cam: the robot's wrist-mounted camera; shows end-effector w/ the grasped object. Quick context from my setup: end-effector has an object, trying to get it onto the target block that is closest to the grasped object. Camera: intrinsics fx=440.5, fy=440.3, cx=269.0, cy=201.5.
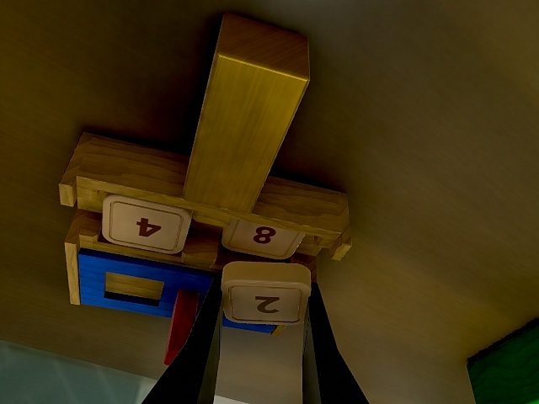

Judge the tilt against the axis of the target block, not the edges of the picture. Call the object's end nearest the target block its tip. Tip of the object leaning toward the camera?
No
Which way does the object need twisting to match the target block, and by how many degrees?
Clockwise, 16.4°
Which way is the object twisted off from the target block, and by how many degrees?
Counterclockwise, 16.4°
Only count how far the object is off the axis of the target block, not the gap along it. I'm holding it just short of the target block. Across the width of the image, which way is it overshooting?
To the right.
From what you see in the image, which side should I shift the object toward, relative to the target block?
The left
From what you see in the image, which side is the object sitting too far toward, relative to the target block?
The right
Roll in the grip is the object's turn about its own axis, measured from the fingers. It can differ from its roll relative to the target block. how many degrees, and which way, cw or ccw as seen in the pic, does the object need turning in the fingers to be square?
2.2° cw
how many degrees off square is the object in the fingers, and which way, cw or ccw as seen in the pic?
2.2° ccw
